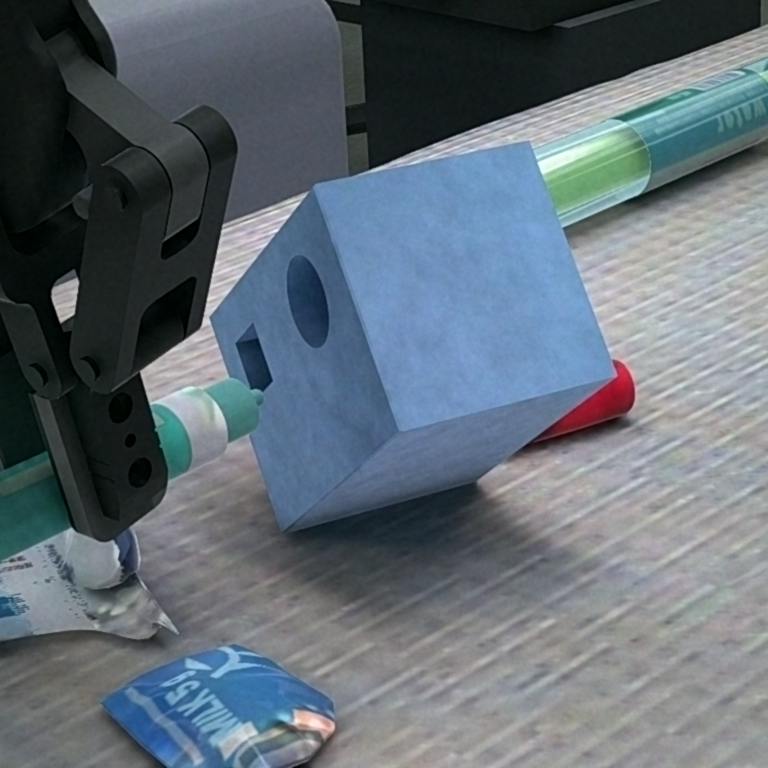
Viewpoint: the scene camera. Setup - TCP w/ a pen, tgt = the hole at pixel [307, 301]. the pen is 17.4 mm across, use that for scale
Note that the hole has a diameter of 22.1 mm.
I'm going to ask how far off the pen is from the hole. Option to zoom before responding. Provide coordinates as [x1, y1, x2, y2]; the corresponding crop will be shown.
[90, 130, 540, 580]
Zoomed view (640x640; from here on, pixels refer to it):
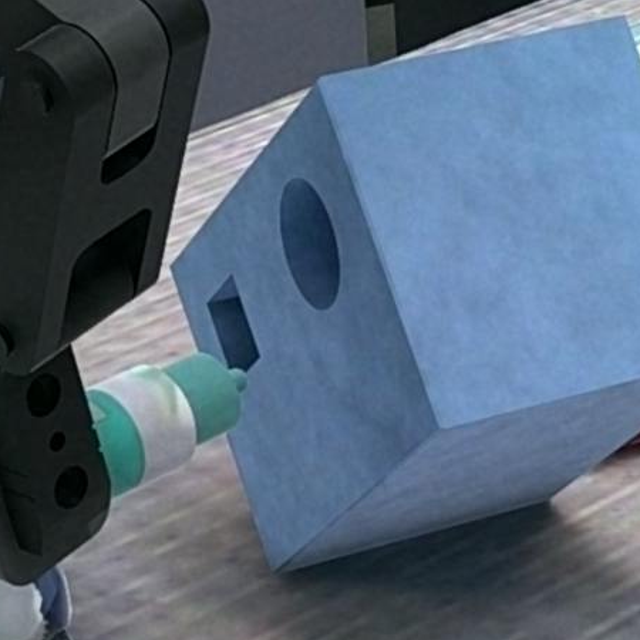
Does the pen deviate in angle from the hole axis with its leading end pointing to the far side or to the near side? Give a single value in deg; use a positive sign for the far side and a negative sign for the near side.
18
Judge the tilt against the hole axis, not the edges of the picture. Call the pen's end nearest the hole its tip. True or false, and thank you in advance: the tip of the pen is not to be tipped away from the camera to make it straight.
True
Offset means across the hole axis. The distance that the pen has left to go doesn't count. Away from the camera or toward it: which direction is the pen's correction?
Away from the camera.
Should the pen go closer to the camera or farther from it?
Farther
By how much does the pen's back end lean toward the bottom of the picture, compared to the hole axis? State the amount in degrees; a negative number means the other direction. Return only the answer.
8
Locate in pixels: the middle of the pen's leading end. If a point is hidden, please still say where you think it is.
(244, 377)
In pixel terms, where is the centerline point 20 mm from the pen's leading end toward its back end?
(153, 419)
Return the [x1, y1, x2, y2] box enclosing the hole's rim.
[279, 178, 339, 310]
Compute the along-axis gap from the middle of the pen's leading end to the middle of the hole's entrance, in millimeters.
18.0
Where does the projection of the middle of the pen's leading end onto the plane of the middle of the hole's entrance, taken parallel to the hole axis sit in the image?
(345, 352)
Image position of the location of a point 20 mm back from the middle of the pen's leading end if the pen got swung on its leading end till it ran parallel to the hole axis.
(129, 405)
